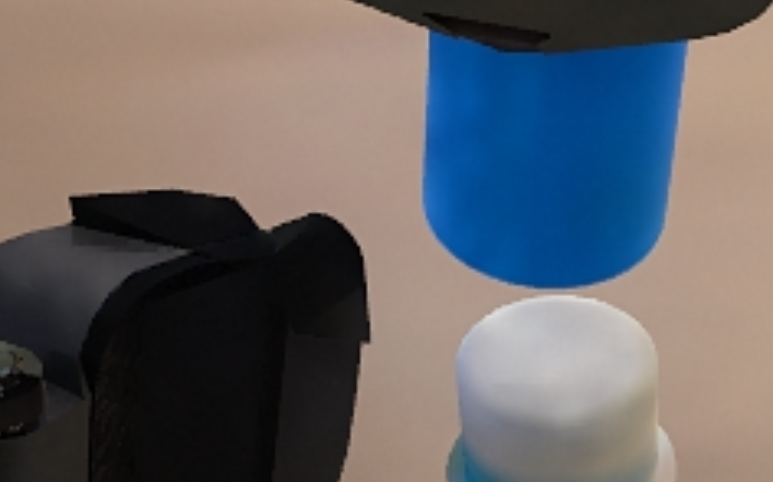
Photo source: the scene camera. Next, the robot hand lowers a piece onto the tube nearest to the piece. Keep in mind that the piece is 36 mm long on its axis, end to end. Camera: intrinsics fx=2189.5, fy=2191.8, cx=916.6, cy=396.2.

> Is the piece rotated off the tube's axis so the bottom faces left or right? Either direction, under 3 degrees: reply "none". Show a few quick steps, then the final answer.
Bottom at (545, 205)
10 mm back along its center line: (551, 131)
If it were straight, that would be at (541, 127)
The difference has a component of 10.0 px right
At about 10.2 px/mm, that's 10.0 / 10.2 = 1.0 mm
Its rear end leans asin(1.0 / 10) = 6° that way, so its bottom points left
Answer: left
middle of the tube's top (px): (556, 355)
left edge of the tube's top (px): (453, 360)
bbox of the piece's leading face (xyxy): [422, 127, 665, 289]
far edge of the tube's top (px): (553, 288)
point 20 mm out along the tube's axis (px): (550, 214)
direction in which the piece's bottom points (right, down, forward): [-0.18, 0.68, 0.71]
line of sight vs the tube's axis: 47 degrees
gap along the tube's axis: 20.9 mm
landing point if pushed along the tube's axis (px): (552, 353)
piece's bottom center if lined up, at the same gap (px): (549, 207)
